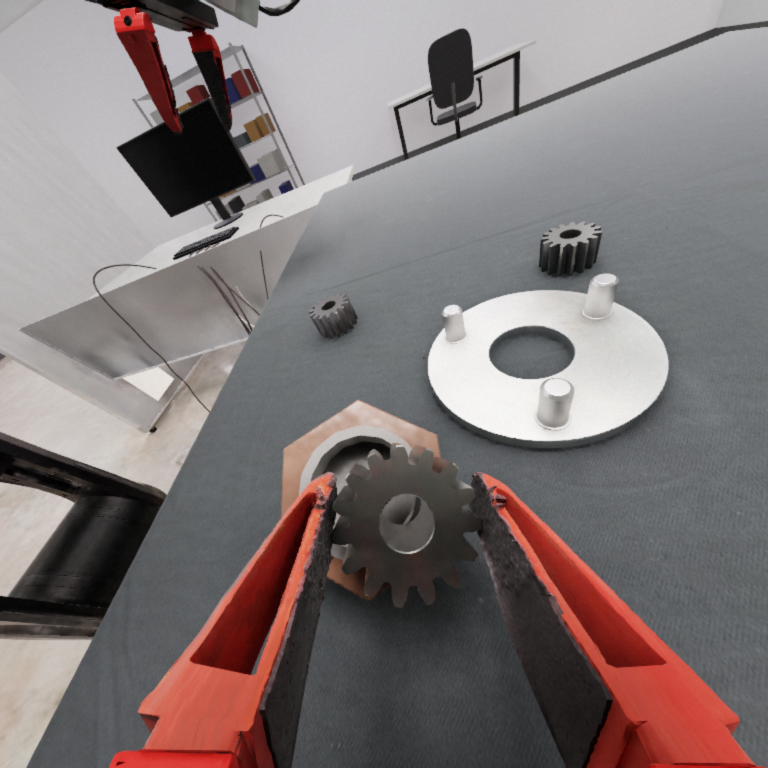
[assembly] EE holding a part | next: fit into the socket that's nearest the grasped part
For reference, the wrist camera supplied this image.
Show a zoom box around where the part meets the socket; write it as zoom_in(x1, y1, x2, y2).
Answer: zoom_in(230, 350, 530, 650)
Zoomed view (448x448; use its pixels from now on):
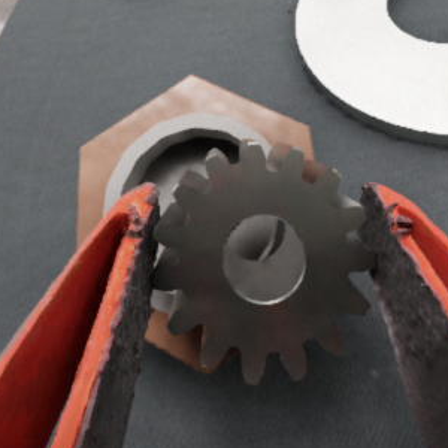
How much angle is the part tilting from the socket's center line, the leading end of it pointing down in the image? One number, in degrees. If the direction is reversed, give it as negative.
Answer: -10
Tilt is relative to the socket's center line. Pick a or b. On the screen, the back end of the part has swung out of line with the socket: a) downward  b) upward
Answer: a
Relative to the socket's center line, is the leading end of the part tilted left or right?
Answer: Left
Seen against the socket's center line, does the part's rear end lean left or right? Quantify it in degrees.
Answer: 3 degrees right
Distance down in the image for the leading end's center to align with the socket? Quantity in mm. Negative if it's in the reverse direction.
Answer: -4.5
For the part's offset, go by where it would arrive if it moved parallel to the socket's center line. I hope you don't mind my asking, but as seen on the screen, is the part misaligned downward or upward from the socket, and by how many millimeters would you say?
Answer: Downward, 4.5 mm
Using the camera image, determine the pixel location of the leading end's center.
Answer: (254, 227)
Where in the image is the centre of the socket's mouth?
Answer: (198, 207)
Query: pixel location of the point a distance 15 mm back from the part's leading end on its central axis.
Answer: (259, 243)
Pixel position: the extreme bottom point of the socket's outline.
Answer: (196, 299)
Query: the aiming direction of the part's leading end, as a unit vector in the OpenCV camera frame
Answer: [-0.02, 0.18, 0.98]
